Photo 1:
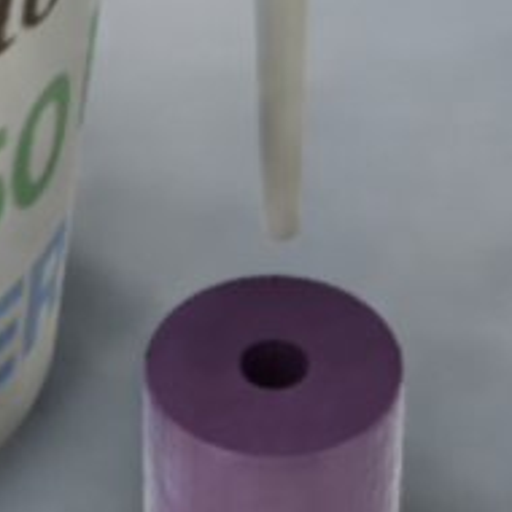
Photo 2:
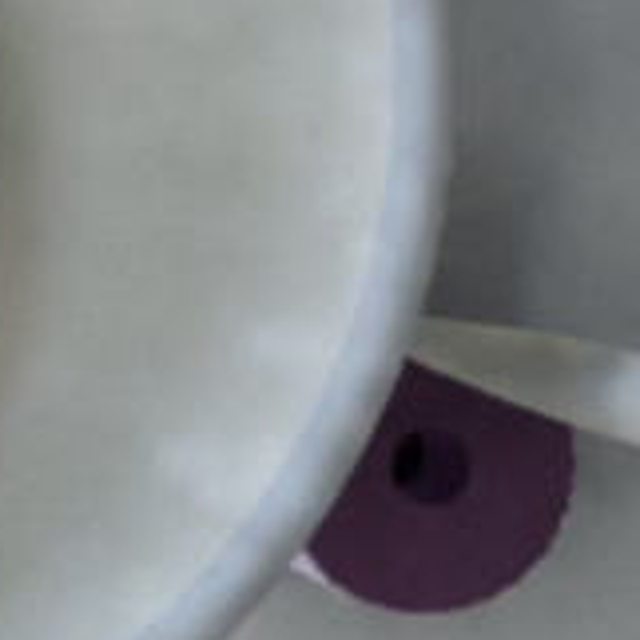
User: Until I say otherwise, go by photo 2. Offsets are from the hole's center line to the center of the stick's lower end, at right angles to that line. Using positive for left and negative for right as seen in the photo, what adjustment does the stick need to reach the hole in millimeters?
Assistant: -2.1 mm
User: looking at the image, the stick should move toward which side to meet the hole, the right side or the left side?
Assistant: the right side
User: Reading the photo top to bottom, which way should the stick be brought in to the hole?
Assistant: Toward the bottom
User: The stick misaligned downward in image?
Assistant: No
